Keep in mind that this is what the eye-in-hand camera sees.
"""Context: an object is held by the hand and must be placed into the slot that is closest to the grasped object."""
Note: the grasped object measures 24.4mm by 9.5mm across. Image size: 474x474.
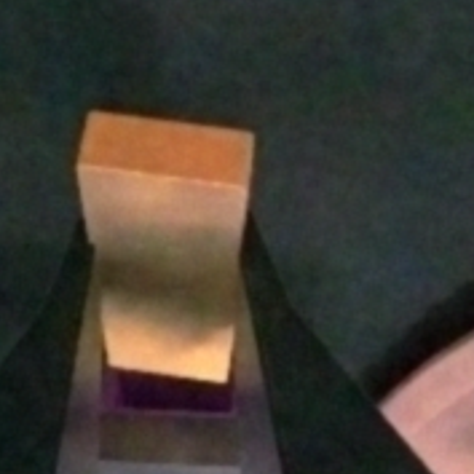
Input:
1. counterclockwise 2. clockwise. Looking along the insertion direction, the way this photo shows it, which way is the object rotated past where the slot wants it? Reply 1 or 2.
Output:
2

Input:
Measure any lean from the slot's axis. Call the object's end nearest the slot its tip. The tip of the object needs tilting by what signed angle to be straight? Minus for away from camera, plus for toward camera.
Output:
+11°

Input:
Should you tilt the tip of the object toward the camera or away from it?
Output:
toward

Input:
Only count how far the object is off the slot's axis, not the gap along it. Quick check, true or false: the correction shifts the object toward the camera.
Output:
False

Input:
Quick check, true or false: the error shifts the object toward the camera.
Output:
True

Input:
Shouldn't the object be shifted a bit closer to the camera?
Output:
No

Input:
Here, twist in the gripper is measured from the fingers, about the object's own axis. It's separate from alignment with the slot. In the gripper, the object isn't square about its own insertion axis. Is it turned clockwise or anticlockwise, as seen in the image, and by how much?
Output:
clockwise, 10°

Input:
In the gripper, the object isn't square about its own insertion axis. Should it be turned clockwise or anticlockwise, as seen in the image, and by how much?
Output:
anticlockwise, 10°
